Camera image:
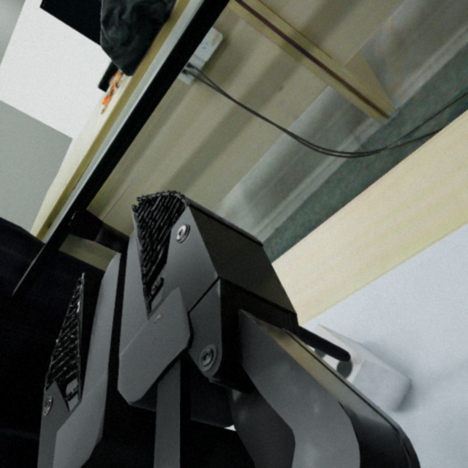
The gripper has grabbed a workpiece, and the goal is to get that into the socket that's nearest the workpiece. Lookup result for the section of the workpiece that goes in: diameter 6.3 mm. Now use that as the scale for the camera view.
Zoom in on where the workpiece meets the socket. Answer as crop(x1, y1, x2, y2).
crop(310, 310, 410, 410)
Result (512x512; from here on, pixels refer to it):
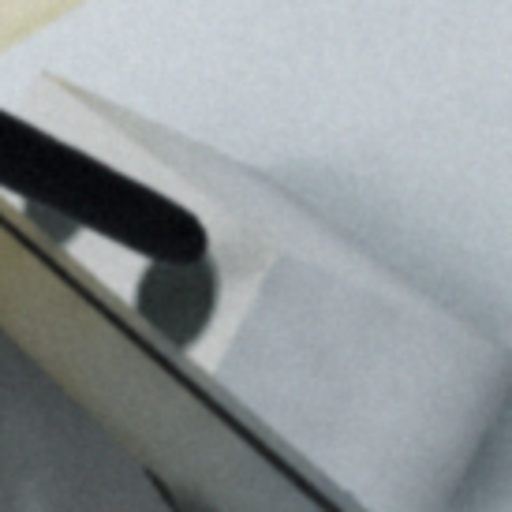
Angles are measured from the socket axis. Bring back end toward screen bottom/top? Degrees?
Toward screen bottom, 3°
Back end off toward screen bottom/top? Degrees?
Toward screen top, 3°
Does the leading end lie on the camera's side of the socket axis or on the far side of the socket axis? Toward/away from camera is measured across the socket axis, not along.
Camera's side
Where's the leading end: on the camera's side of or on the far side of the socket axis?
Camera's side
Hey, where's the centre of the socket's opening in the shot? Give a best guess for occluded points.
[174, 297]
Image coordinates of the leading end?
[198, 248]
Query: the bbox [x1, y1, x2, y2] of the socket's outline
[136, 246, 214, 350]
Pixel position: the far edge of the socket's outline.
[140, 283]
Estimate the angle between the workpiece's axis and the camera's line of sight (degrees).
45°
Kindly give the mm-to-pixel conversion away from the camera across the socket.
7.3
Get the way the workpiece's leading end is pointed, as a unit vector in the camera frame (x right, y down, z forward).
[0.77, 0.46, 0.44]
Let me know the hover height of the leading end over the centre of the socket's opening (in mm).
2.7 mm
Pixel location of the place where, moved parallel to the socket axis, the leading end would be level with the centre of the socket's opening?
[217, 256]
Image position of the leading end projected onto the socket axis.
[155, 289]
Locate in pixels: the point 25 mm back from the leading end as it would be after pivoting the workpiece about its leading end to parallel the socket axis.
[12, 168]
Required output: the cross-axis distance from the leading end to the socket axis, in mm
6.5 mm
